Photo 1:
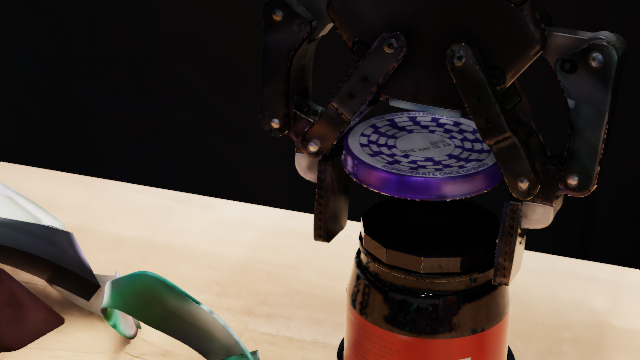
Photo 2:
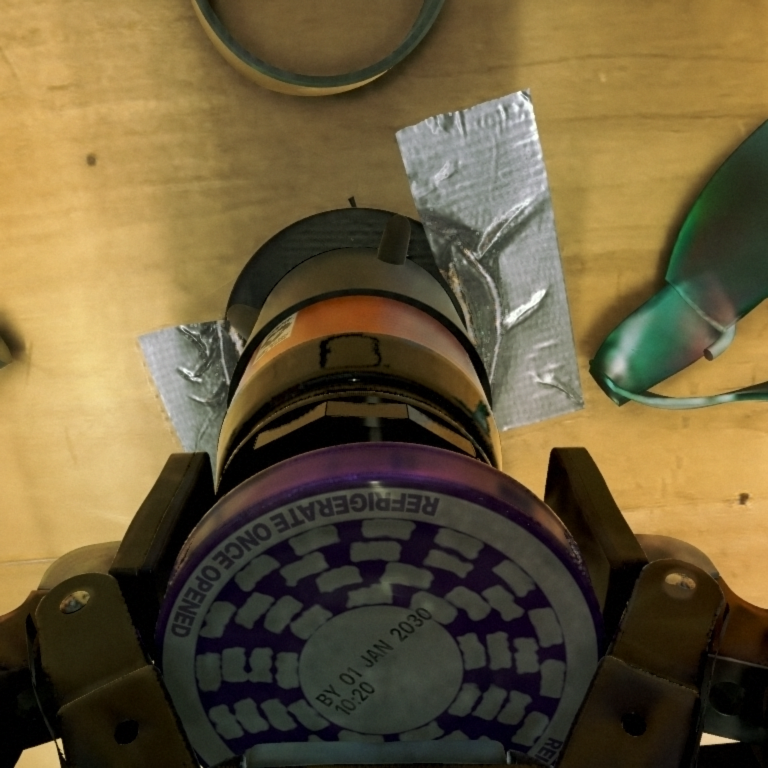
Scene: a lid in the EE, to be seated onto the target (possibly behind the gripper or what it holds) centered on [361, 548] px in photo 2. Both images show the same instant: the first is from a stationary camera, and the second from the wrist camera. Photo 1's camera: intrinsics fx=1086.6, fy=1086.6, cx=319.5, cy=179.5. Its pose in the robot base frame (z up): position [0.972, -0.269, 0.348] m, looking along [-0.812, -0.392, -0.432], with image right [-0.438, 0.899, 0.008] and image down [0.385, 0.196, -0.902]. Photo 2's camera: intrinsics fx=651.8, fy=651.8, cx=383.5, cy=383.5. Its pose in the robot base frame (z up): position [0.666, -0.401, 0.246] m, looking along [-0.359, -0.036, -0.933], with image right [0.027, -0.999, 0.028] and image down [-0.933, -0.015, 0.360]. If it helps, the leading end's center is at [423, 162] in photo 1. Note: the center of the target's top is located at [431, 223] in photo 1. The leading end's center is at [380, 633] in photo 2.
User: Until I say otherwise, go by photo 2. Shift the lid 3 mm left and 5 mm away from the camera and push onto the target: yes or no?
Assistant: Yes. It's already straight, so go ahead.
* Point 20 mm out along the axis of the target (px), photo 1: [434, 180]
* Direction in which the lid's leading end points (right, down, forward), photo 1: [-0.01, 0.89, 0.45]
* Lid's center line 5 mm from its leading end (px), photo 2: [380, 656]
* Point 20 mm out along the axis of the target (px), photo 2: [360, 617]
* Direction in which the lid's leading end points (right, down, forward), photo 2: [-0.01, -0.34, 0.94]
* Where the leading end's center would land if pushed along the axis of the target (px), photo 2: [376, 527]
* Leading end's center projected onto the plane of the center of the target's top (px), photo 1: [420, 226]
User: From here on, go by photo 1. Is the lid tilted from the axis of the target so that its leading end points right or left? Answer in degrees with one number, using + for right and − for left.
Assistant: 0
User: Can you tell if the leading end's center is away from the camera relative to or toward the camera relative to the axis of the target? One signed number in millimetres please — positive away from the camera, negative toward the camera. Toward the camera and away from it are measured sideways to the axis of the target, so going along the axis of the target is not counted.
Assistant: -4
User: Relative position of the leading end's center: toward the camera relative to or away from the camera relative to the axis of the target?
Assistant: Toward
